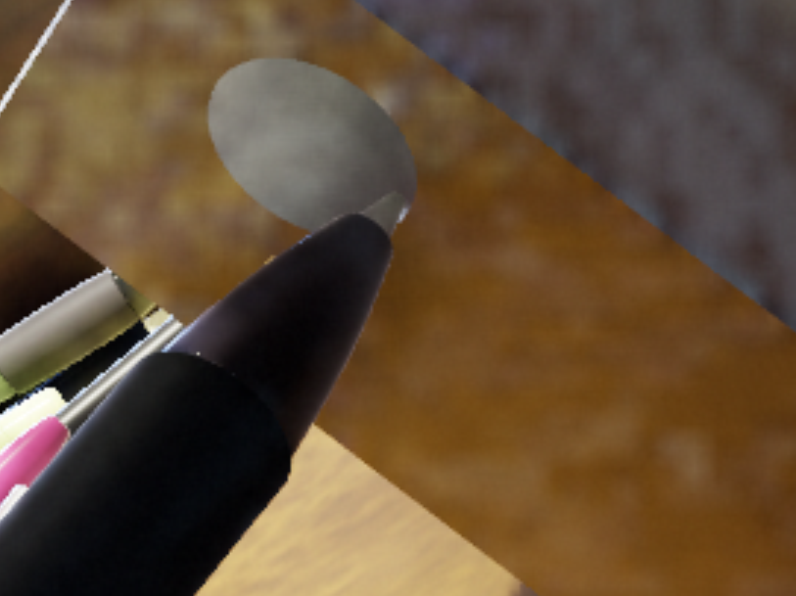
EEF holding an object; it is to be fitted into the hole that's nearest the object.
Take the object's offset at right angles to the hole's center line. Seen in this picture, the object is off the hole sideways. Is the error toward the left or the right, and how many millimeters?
Toward the right, 6.2 mm
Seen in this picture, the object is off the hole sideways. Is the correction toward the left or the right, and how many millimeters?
Toward the left, 6.2 mm
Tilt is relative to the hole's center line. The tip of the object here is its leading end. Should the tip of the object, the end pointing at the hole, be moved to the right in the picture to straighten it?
No
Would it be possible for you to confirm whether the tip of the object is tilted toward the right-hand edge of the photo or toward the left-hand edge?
It is tilted toward the right-hand edge.
